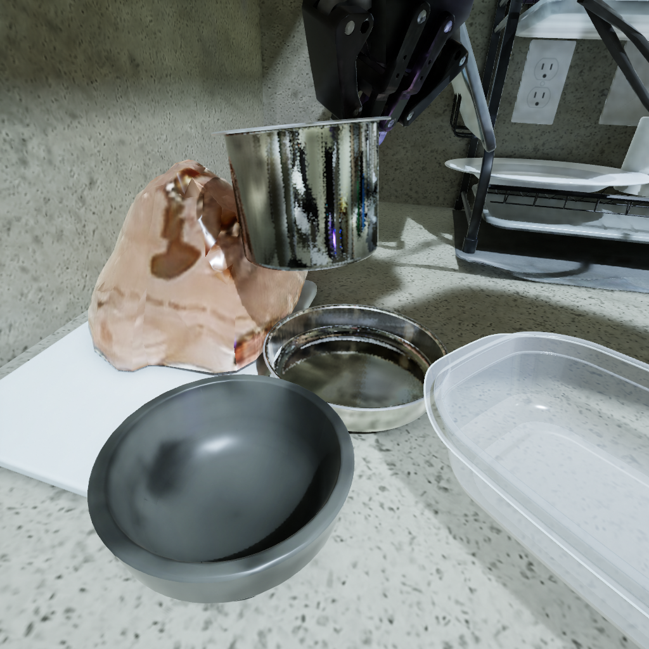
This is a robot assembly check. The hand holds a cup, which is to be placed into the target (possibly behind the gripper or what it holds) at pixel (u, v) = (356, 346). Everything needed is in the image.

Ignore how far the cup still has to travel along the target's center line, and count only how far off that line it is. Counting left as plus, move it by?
-34.7 mm
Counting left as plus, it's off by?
34.7 mm
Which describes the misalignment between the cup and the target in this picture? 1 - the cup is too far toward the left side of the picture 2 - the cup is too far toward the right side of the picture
1
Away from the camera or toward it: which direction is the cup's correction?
Toward the camera.
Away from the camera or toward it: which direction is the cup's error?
Away from the camera.
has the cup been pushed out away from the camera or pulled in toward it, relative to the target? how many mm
pushed out away from the camera, 4.3 mm
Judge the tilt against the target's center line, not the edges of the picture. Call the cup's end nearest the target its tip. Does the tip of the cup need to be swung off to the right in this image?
No.
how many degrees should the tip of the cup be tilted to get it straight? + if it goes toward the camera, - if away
-5°
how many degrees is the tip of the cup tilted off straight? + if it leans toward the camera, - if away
+5°
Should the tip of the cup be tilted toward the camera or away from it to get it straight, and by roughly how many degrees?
Away from the camera, 5°
